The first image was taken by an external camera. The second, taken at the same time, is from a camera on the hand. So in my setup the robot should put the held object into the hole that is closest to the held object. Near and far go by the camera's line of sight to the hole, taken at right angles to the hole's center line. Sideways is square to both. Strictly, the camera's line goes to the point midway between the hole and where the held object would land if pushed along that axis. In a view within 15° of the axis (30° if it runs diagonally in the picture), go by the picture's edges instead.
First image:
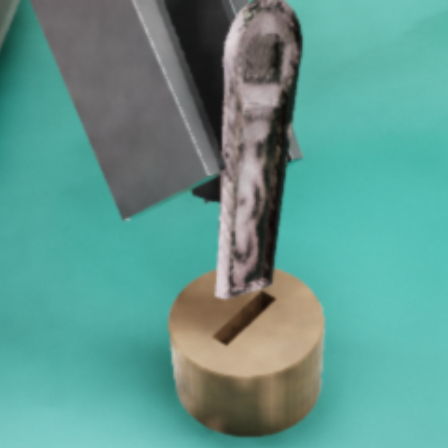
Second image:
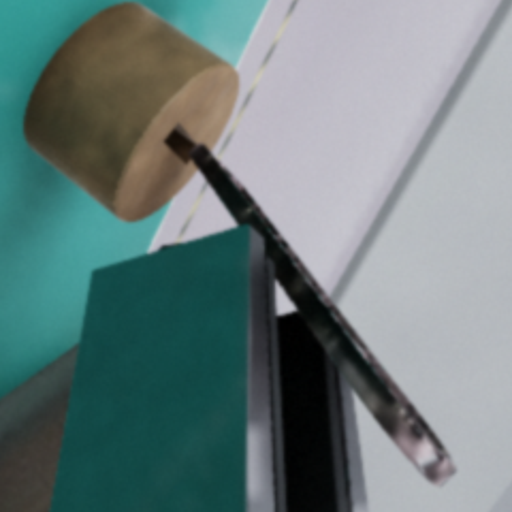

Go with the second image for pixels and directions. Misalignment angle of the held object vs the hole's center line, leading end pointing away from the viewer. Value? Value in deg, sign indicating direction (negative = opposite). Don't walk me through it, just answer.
29
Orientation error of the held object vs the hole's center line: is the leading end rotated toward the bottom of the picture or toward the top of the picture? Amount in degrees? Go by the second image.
up, 12°
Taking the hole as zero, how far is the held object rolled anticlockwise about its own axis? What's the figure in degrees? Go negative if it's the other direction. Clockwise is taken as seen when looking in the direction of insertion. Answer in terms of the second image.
-1
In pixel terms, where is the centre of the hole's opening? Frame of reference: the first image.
[244, 317]
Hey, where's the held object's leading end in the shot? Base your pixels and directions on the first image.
[244, 291]
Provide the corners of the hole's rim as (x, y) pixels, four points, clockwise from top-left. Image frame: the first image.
[211, 337], [261, 290], [276, 298], [226, 346]
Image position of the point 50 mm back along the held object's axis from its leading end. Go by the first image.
[265, 31]
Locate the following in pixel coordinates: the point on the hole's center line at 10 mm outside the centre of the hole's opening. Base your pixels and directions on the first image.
[243, 284]
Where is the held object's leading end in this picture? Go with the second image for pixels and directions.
[217, 171]
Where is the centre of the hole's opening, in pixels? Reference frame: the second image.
[182, 144]
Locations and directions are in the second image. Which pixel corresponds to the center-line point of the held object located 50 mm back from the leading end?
[408, 429]
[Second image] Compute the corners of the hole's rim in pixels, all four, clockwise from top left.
[178, 122], [199, 147], [186, 164], [163, 141]
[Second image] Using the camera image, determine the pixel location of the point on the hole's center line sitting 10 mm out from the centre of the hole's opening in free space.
[230, 179]
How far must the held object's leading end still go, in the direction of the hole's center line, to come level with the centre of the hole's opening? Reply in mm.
7.6 mm
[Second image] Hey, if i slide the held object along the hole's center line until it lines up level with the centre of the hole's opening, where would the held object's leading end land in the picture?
[181, 144]
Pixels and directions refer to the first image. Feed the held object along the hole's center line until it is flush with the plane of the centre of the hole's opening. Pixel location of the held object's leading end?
[245, 315]
